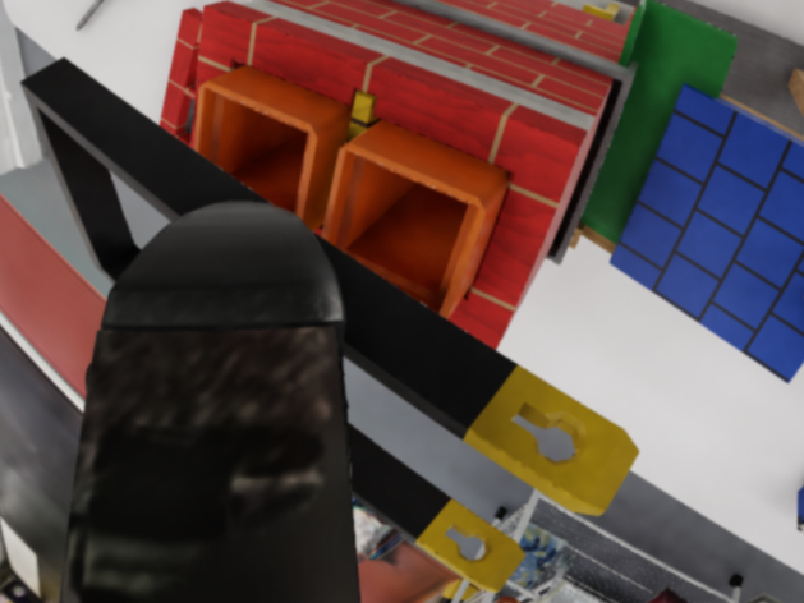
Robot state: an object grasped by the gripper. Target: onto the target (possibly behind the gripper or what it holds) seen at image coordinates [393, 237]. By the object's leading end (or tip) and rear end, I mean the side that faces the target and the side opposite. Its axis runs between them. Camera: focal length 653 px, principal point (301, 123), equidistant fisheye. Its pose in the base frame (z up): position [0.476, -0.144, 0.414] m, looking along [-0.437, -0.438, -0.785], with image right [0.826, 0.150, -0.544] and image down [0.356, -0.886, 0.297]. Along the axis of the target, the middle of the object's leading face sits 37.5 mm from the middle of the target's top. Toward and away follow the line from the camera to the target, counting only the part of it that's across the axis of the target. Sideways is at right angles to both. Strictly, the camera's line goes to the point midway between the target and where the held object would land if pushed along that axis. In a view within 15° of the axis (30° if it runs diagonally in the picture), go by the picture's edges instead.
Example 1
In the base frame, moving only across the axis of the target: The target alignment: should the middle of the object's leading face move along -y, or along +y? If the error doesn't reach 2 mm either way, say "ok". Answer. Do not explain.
+y
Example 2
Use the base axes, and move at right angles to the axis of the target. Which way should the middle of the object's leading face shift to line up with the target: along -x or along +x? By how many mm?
8.4 mm +x
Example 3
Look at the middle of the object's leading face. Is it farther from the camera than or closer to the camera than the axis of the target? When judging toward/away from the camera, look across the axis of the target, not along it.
Farther
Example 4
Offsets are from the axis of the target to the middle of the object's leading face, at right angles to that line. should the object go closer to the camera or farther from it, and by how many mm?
closer to the camera, 8.9 mm
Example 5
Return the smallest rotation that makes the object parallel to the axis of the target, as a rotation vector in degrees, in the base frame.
[-18, 9, 0]
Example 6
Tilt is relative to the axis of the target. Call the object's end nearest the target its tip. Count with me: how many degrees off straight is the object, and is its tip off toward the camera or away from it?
20.1 degrees, toward the camera.
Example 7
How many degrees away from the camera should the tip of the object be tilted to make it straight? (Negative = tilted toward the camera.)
20.1°
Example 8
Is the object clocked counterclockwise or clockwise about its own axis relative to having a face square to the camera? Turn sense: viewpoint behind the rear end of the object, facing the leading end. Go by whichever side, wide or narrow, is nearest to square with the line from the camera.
Counterclockwise
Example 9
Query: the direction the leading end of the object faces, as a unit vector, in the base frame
[0.15, 0.31, -0.94]
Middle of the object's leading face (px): (284, 312)
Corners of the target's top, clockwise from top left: (339, 137), (491, 202), (443, 331), (313, 265)
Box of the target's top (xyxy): [313, 137, 491, 331]
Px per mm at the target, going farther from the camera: 3.0
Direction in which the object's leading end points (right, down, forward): [0.68, -0.50, 0.54]
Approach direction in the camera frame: [0.54, -0.30, 0.79]
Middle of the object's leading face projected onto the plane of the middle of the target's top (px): (362, 242)
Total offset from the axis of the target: 10.2 mm
